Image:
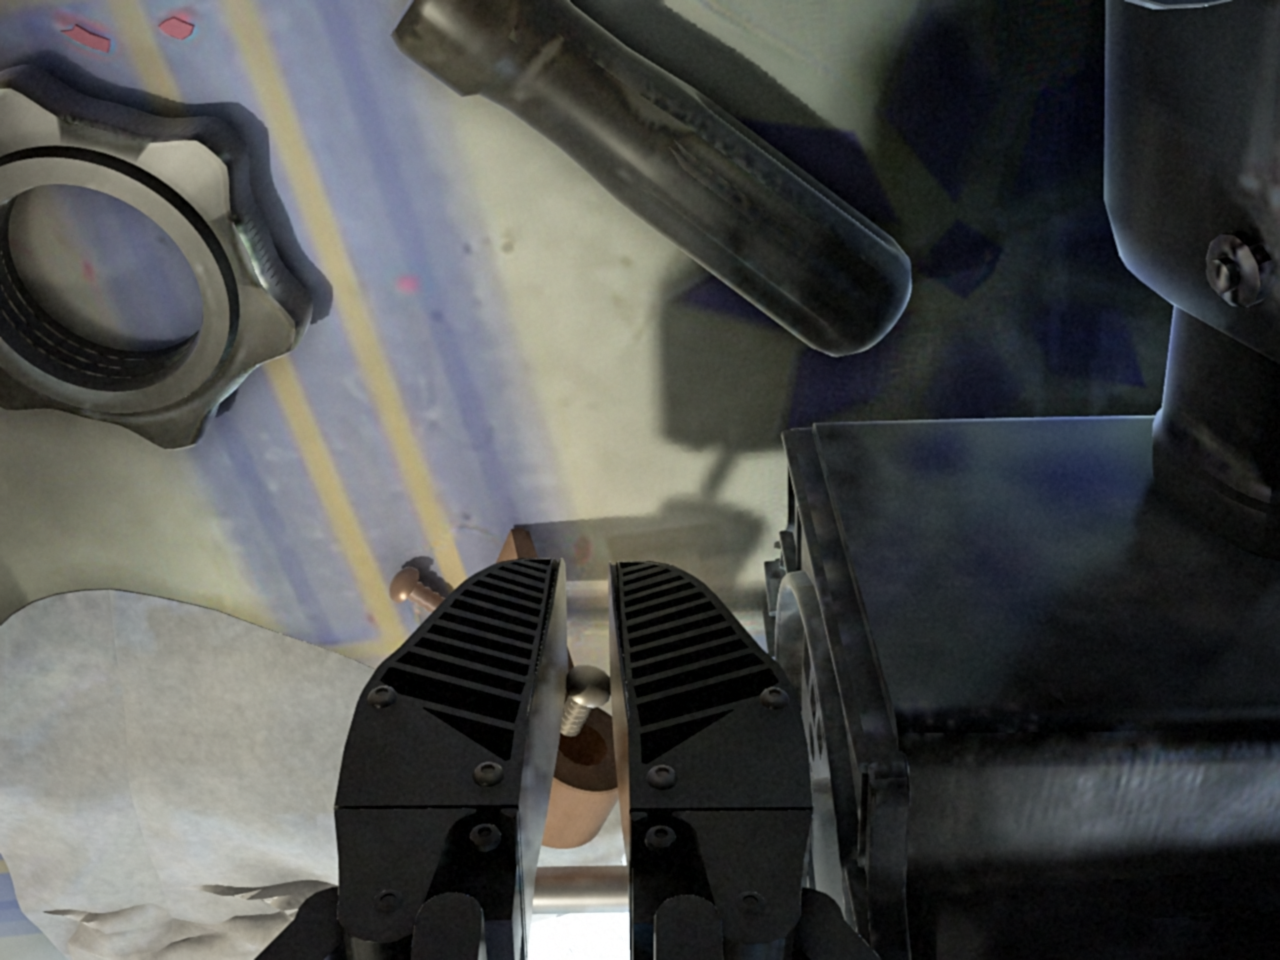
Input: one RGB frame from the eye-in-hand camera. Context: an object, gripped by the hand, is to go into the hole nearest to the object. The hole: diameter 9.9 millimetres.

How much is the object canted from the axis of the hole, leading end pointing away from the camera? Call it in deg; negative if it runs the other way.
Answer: +5
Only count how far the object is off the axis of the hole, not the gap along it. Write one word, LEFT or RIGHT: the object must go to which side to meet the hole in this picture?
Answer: RIGHT
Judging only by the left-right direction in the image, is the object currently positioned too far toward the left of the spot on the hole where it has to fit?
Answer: Yes
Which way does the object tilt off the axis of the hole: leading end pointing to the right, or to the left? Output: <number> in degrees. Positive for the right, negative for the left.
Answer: +1
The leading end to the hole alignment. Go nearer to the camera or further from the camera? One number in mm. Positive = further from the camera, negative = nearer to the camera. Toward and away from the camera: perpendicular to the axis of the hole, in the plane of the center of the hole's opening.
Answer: +1.8
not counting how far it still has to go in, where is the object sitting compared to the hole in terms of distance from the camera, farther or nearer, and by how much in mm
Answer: nearer, 1.8 mm
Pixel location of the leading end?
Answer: (564, 732)
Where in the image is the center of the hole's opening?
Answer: (581, 743)
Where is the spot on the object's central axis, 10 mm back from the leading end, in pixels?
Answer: (583, 696)
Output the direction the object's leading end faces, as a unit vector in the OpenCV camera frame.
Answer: [-0.35, 0.72, 0.60]
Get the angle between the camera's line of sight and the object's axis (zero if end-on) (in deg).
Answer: 42
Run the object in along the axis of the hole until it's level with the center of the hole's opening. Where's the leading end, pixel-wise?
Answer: (560, 740)
